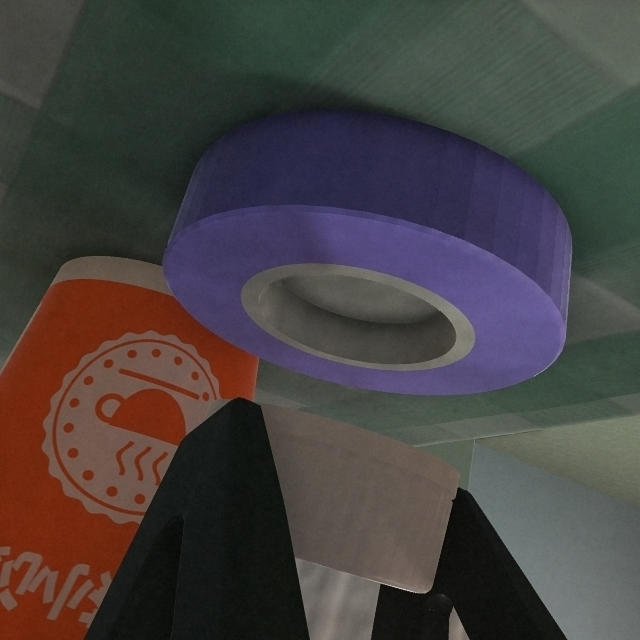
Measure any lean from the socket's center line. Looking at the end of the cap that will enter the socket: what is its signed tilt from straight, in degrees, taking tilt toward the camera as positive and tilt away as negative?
5°
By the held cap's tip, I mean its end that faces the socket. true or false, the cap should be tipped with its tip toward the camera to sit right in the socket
false
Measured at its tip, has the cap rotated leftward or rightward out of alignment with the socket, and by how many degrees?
Rightward, 3°
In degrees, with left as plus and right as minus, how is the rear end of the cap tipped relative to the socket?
+3°
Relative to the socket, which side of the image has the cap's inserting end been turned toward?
Right
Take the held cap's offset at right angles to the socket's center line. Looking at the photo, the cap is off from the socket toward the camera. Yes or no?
Yes
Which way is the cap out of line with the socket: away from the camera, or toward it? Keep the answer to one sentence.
It is out of line toward the camera.
